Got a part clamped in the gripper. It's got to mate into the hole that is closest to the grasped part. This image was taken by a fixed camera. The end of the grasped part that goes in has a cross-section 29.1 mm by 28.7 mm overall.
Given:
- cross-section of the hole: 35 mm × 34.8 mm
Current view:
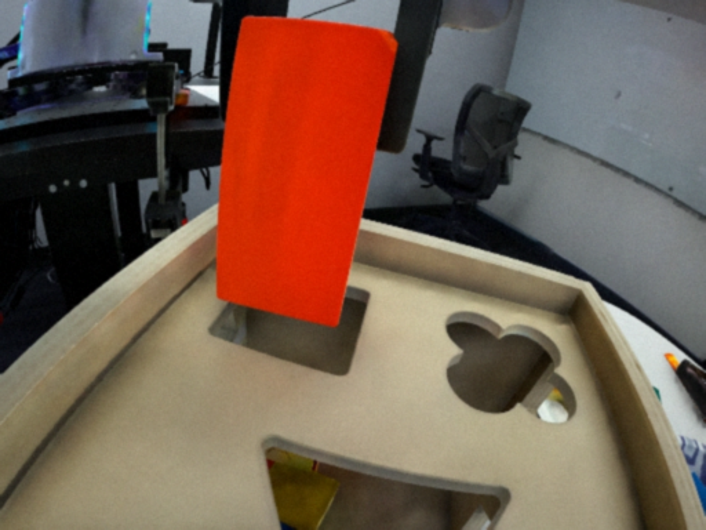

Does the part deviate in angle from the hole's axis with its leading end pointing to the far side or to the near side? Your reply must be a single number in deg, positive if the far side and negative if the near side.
-5

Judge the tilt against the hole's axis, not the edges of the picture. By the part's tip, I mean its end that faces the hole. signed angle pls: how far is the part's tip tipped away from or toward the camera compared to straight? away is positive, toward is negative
-5°

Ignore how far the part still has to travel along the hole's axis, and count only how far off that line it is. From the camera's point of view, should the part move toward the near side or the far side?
Toward the near side.

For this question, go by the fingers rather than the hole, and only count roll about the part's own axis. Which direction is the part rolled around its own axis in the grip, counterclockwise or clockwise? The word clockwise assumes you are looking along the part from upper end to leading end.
Counterclockwise

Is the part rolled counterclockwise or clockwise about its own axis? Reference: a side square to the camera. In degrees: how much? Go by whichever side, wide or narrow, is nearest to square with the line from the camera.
12 deg clockwise

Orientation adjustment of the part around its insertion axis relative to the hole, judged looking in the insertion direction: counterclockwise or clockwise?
clockwise

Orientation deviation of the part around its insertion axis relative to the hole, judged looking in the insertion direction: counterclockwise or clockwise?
counterclockwise

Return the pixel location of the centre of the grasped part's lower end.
[289, 284]

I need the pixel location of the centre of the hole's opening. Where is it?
[296, 310]

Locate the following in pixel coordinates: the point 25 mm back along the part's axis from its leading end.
[302, 189]

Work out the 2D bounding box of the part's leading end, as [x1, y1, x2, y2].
[214, 251, 350, 330]

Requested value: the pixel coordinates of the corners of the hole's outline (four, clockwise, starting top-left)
[263, 262], [371, 292], [346, 377], [205, 332]

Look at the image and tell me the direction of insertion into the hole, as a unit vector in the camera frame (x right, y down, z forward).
[-0.18, 0.84, 0.51]

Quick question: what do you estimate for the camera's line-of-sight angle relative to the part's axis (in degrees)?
60

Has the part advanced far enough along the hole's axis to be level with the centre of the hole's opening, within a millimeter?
No

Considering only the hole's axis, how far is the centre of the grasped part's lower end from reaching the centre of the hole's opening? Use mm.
6.5 mm

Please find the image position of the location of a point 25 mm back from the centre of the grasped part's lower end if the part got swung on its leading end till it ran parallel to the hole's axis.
[300, 192]
